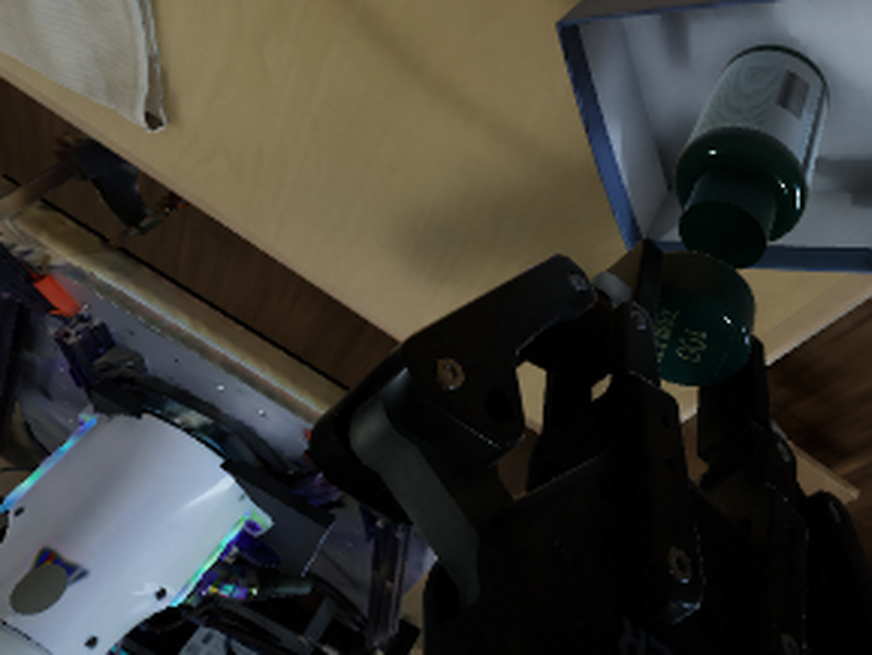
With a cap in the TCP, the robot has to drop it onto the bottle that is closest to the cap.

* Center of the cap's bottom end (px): x=692, y=299
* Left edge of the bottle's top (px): x=679, y=220
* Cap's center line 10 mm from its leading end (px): x=686, y=322
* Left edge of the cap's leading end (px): x=632, y=278
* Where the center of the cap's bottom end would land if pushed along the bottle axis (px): x=716, y=236
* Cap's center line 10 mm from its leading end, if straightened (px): x=683, y=323
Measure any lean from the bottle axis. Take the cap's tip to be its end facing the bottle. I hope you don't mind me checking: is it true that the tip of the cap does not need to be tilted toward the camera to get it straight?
No
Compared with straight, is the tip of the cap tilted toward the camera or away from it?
The tip is tilted 4° away from the camera.
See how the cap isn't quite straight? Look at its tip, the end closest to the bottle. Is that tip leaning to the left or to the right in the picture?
Left
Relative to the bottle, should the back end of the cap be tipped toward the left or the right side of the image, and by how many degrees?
Toward the left side, 3 degrees
